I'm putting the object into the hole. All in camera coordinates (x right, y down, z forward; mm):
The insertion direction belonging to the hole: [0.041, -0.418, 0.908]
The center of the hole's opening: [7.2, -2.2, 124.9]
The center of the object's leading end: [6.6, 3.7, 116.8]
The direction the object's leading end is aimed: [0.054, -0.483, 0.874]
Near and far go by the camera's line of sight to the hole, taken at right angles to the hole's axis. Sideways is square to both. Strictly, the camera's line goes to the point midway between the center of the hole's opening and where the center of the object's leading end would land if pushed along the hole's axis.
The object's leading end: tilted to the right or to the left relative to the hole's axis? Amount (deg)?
1° right
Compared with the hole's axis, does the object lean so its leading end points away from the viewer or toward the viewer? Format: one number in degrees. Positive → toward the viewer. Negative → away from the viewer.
4
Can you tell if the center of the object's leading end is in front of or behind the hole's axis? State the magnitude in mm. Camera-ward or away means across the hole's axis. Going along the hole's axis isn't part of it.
1.9 mm behind
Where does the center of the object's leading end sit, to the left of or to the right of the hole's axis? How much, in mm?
0.3 mm left
